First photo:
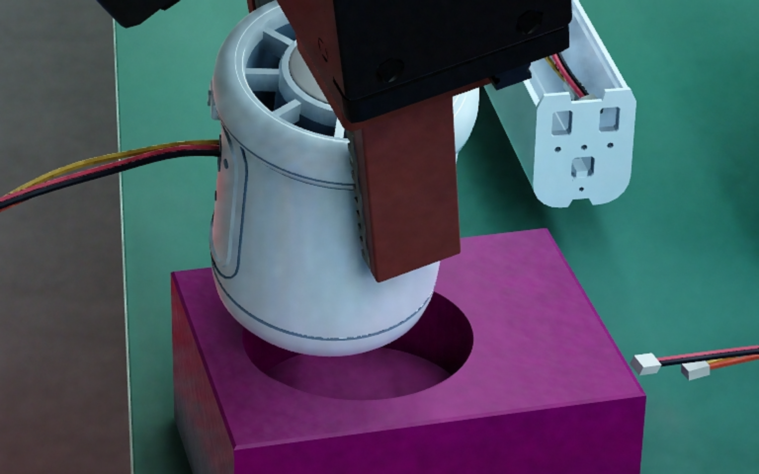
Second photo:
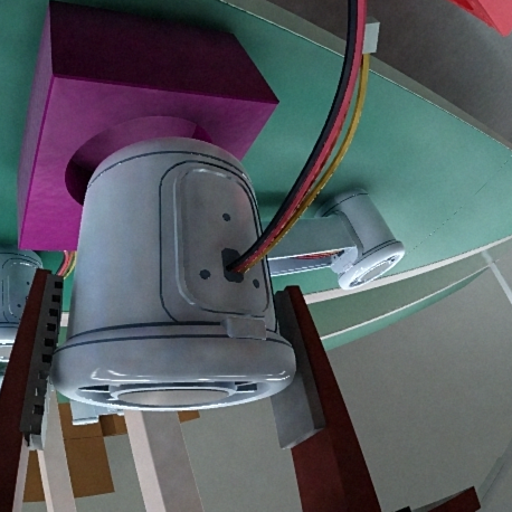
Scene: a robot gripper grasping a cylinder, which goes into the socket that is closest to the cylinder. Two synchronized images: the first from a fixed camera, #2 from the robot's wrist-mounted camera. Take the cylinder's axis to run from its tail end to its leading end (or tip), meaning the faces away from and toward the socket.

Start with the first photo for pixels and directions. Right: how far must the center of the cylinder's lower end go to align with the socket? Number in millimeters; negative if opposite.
8.3
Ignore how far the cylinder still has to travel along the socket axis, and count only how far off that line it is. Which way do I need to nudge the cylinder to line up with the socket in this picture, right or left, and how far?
Right, 8.3 mm
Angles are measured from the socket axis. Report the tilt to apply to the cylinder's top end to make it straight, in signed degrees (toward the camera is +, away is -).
-12°
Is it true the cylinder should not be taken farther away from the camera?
Yes
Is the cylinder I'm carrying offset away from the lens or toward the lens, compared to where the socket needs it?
It's offset away from the lens.
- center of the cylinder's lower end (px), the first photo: [321, 283]
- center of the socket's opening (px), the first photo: [357, 335]
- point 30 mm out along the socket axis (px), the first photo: [359, 222]
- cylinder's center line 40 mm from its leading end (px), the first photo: [338, 151]
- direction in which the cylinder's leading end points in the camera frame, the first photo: [-0.10, 0.72, 0.68]
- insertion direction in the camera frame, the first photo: [-0.02, 0.86, 0.52]
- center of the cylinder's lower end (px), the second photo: [169, 188]
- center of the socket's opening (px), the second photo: [141, 172]
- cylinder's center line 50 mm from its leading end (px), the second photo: [172, 345]
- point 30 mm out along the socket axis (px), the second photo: [162, 249]
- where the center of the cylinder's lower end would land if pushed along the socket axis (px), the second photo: [159, 158]
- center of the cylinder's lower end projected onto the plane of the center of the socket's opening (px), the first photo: [321, 330]
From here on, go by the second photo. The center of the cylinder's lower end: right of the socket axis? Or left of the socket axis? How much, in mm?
right, 7.1 mm
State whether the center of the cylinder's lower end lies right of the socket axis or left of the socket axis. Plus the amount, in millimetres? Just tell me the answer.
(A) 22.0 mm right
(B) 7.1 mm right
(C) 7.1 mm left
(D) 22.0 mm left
B
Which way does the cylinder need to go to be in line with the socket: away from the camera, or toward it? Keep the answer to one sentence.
It needs to go away from the camera.
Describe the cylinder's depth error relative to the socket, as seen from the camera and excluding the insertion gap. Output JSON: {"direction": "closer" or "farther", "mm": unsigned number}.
{"direction": "closer", "mm": 4.8}
